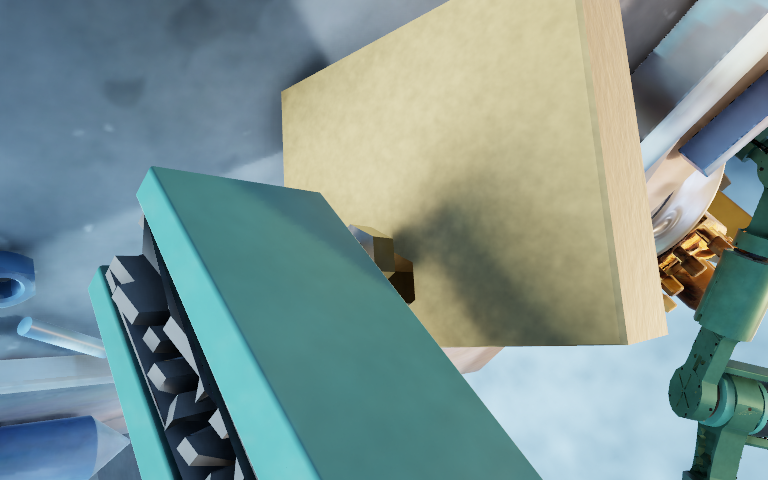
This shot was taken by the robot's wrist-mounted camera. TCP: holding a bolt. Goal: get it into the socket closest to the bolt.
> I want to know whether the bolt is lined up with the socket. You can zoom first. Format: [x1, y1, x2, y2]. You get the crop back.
[290, 170, 480, 360]
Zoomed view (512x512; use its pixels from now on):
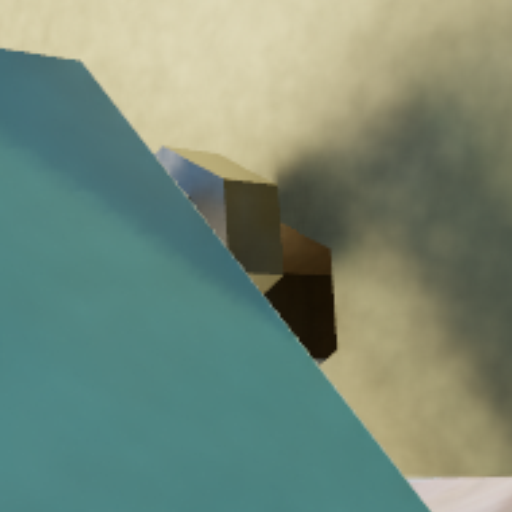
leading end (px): (222, 239)
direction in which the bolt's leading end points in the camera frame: [0.66, 0.07, 0.75]
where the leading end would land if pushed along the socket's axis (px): (292, 244)
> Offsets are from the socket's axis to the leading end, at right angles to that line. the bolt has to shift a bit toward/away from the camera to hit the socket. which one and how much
away, 2 mm
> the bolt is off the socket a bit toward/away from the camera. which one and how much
toward, 2 mm
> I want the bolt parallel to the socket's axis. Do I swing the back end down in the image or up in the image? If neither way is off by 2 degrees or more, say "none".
none
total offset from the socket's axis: 5 mm
